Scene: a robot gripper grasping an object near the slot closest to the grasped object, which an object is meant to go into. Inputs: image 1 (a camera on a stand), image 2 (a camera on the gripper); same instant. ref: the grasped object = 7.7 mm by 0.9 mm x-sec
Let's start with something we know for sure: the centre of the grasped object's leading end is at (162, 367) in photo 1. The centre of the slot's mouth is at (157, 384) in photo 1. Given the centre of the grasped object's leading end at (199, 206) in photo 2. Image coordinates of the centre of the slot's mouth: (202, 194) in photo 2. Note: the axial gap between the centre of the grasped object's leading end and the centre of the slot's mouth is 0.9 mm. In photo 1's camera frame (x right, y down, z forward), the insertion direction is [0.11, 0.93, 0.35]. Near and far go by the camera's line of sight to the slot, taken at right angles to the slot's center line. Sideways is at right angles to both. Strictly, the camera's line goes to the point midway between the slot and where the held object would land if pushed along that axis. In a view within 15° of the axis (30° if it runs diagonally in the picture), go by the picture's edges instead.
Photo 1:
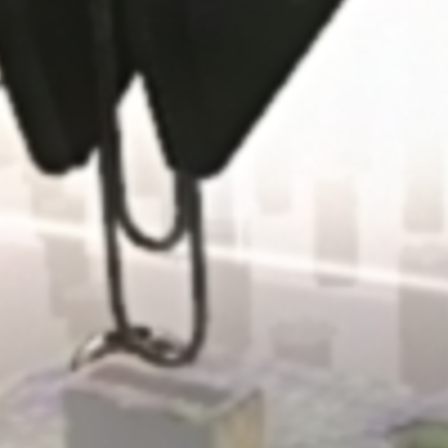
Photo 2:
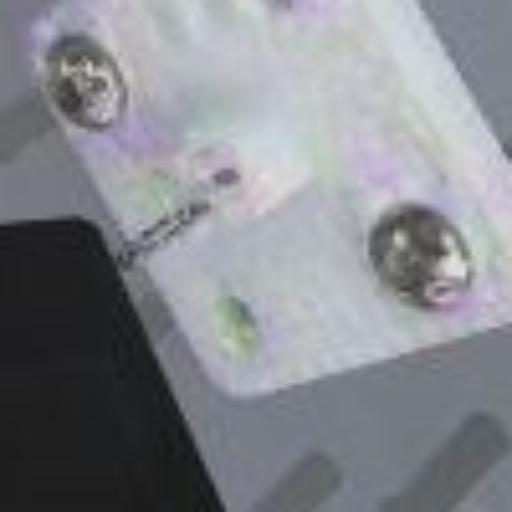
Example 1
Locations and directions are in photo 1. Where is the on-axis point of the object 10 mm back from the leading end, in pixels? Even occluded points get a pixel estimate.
(150, 217)

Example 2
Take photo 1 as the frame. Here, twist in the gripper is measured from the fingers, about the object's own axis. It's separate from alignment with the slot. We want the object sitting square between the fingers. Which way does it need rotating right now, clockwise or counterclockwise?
It needs rotating counterclockwise, by 17°.

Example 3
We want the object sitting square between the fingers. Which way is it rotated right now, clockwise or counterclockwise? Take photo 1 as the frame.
Right now it's rotated clockwise, by 17°.

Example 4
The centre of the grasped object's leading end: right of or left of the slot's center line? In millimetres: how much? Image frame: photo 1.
0.4 mm right

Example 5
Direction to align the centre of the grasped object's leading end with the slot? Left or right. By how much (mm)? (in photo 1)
0.4 mm left

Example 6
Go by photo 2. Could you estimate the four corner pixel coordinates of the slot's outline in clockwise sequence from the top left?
(160, 198), (231, 165), (246, 190), (173, 222)

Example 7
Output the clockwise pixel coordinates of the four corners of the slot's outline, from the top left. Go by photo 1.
(86, 376), (108, 364), (232, 393), (211, 407)

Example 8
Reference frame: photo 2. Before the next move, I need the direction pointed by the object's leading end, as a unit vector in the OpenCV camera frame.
[0.61, -0.37, 0.70]

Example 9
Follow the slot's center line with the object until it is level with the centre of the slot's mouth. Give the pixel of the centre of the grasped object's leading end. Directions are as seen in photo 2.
(206, 201)

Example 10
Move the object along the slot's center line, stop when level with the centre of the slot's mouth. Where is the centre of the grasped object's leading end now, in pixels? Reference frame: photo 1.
(163, 380)

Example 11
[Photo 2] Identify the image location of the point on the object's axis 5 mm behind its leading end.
(160, 234)
